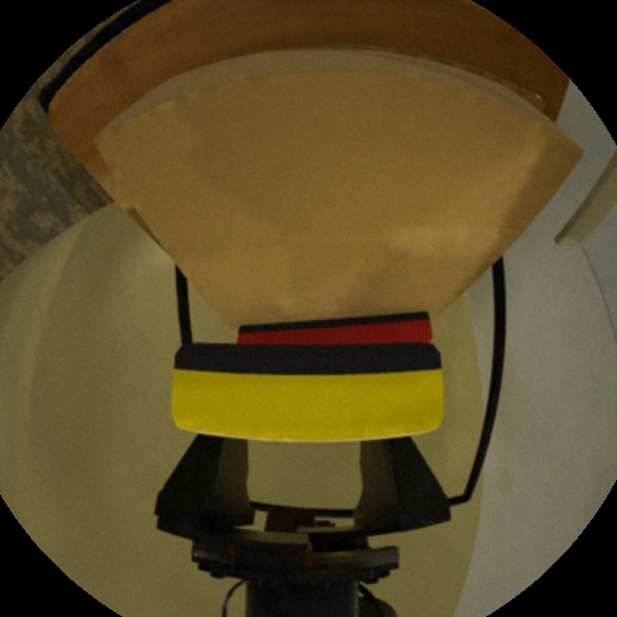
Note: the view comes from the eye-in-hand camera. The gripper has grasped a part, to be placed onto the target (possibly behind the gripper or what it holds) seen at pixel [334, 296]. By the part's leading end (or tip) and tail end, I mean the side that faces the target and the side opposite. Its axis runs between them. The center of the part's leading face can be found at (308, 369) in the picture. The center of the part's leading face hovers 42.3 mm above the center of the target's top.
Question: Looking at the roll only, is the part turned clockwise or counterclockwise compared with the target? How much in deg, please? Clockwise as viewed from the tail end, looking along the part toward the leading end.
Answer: 0°

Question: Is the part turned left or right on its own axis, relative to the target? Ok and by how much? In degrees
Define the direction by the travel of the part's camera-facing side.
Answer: 0°

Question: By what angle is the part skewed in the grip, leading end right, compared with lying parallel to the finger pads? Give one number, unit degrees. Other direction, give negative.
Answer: -1
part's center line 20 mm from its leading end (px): (307, 407)

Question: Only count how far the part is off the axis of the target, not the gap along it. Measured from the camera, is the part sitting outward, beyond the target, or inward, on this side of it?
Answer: Inward

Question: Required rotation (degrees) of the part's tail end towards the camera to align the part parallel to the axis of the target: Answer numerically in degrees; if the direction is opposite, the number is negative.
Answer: 4

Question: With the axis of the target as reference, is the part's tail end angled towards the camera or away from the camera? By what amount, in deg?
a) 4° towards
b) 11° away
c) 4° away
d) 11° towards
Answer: c
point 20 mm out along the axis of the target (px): (336, 329)
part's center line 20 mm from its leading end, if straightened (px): (307, 407)
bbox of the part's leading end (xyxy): [187, 338, 433, 377]

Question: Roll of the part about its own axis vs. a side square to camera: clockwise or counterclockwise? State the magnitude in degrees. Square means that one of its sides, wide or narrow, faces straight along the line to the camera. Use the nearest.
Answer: 0°
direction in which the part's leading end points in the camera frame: [0.01, -0.95, 0.32]
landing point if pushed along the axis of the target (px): (308, 295)
